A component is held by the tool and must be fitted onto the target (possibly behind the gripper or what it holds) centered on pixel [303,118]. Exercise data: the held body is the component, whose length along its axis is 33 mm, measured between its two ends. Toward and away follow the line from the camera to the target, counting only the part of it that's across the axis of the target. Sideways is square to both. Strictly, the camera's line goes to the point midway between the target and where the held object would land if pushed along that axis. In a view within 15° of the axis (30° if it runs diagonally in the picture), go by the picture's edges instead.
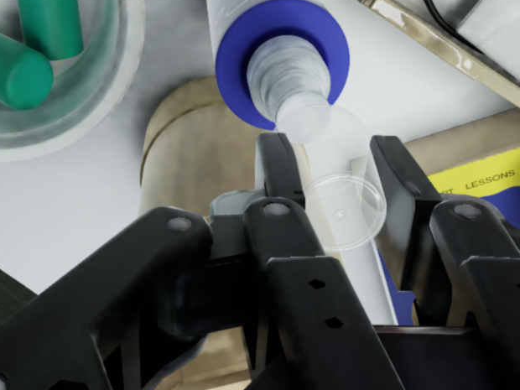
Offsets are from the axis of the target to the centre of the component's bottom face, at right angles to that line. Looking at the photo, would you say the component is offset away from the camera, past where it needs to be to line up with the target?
No

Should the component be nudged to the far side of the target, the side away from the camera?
Yes

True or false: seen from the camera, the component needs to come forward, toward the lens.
False
